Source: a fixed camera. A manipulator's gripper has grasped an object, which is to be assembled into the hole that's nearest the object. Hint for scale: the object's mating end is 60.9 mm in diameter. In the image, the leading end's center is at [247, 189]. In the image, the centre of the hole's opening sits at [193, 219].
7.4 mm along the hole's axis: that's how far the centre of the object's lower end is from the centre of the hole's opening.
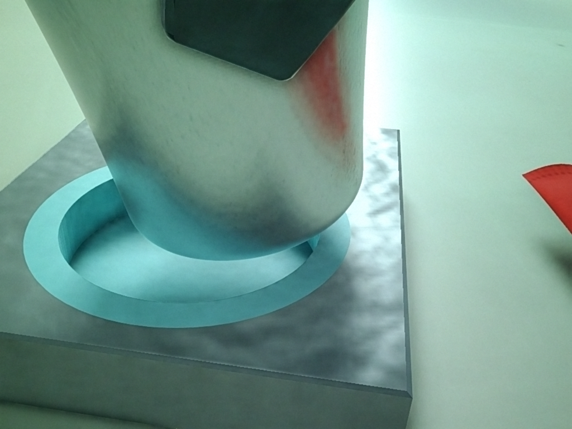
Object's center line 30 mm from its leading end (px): [225, 82]
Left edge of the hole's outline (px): [61, 221]
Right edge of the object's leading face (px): [356, 171]
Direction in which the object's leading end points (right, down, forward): [0.12, 0.78, 0.61]
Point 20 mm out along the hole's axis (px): [190, 149]
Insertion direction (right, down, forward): [-0.05, 0.85, 0.52]
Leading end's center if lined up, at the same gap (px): [192, 194]
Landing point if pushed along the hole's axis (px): [246, 213]

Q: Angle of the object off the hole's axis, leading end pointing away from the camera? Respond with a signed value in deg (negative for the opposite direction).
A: 5

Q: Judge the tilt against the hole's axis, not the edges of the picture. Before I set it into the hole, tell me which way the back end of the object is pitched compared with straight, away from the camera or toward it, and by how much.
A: Toward the camera by 5°

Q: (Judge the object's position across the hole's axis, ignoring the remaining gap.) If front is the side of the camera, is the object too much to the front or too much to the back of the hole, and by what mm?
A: Too much to the back, 2.4 mm.

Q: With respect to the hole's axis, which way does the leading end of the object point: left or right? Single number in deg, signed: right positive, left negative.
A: 10

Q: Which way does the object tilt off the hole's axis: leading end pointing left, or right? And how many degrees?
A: Right, 10 degrees
